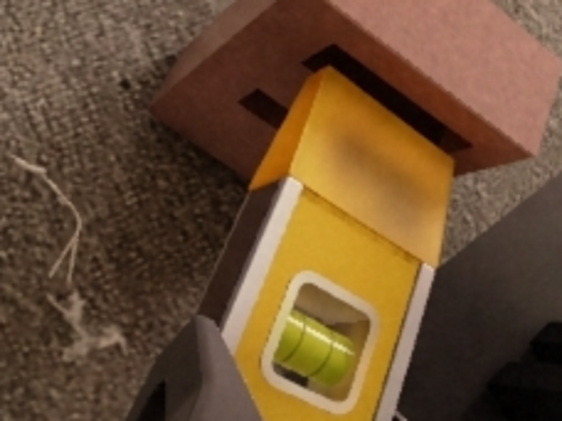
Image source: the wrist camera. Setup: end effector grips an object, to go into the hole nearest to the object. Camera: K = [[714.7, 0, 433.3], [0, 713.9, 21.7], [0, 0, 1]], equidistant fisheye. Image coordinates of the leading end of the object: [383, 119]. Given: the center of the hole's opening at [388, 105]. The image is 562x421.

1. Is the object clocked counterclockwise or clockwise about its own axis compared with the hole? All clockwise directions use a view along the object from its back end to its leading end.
clockwise
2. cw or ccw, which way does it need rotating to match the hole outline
ccw
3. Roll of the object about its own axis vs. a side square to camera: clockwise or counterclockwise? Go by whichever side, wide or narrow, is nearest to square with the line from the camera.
clockwise
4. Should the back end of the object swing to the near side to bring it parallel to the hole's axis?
no
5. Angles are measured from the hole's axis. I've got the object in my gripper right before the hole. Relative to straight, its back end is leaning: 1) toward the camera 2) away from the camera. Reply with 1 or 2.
1
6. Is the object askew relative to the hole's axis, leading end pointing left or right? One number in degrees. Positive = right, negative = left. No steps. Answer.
-3
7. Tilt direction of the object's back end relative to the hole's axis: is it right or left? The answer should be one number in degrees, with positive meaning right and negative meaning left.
3
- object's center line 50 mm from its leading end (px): [310, 319]
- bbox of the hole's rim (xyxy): [300, 42, 475, 157]
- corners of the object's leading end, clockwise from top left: [308, 75], [328, 63], [455, 159], [432, 168]
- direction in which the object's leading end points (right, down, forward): [0.25, -0.70, 0.67]
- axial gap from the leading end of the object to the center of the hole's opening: 2.9 mm
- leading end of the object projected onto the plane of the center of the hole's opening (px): [388, 109]
